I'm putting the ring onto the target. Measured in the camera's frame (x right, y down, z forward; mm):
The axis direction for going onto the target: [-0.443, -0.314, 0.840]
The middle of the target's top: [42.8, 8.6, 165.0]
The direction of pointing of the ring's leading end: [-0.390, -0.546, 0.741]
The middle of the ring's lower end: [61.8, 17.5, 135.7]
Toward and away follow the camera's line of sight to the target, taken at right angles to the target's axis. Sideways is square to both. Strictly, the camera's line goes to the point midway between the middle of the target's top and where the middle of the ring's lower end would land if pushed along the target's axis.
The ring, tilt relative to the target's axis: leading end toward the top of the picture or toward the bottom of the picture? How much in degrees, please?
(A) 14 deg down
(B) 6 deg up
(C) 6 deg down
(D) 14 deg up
D
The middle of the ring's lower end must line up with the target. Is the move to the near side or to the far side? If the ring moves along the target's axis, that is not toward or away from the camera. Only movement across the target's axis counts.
Near side
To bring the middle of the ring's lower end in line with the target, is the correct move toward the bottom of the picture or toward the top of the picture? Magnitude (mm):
Down, 3.5 mm
